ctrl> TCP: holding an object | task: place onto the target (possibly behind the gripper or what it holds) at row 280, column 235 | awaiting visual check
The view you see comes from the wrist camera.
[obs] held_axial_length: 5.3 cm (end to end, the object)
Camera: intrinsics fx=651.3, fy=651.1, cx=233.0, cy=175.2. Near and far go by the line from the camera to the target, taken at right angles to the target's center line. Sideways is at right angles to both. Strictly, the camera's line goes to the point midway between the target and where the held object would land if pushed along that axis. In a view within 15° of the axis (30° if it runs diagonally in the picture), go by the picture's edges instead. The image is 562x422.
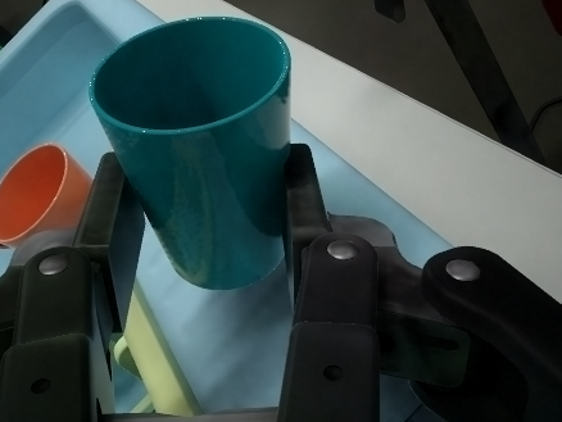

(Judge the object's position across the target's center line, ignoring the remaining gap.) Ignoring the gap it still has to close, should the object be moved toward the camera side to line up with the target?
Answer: No
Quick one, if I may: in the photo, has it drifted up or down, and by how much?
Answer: Up, 6.5 mm
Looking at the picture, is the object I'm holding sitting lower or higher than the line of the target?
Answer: higher
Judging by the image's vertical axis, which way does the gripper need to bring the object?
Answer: Down
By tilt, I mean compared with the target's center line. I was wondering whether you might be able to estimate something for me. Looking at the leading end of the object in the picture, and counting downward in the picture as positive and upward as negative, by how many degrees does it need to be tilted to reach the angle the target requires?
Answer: -24.0°
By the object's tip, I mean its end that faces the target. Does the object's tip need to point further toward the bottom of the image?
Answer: No
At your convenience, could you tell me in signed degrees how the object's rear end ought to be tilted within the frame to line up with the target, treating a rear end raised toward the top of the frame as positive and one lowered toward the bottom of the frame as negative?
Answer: -24.0°
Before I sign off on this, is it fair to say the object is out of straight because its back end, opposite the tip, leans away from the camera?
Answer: No
